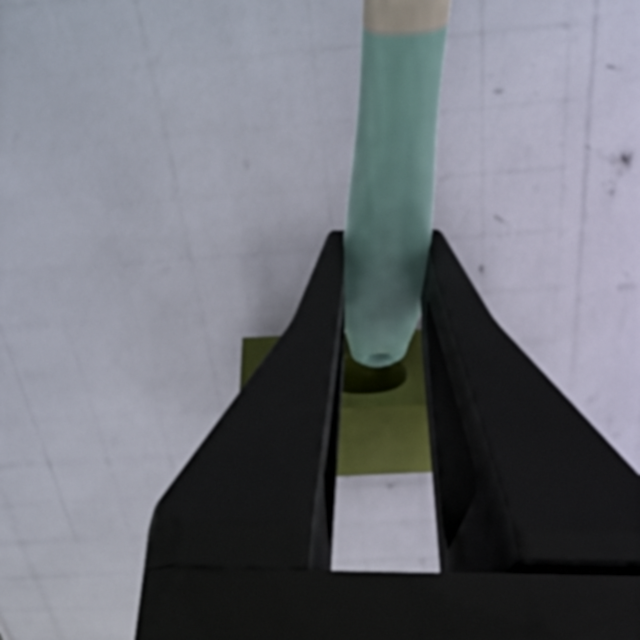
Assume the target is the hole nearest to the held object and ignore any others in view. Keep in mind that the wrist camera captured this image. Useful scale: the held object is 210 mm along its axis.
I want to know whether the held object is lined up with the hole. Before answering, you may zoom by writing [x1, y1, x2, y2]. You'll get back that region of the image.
[210, 190, 550, 530]
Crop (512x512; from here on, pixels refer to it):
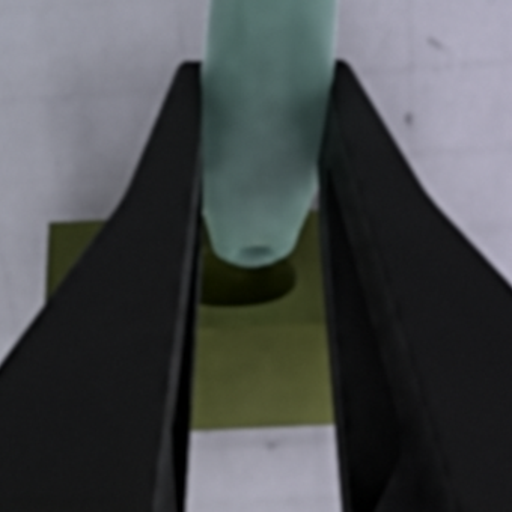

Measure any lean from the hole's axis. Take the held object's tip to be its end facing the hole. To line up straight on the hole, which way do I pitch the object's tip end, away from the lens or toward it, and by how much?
Toward the lens, 9.5°

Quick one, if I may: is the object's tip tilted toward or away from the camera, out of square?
Away

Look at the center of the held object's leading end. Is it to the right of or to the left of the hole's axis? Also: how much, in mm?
right, 3 mm

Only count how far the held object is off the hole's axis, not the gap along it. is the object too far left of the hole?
no

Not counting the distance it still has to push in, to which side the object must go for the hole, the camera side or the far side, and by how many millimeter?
To the camera side, 2 mm.

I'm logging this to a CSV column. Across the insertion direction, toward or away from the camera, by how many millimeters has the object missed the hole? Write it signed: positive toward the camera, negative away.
-2

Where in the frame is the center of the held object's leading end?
(251, 258)

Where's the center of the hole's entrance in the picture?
(234, 278)

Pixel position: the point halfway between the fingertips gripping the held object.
(261, 88)

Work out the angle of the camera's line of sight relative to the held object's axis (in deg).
24.9°

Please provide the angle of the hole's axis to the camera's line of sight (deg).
33.1°

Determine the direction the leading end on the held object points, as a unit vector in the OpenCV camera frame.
[0.04, 0.48, 0.88]

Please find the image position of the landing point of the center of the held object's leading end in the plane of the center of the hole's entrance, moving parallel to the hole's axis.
(251, 269)

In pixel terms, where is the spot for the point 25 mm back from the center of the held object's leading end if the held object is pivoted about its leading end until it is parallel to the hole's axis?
(257, 171)

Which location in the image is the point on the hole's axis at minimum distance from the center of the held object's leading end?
(235, 267)

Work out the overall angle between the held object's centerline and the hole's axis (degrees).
9.5°
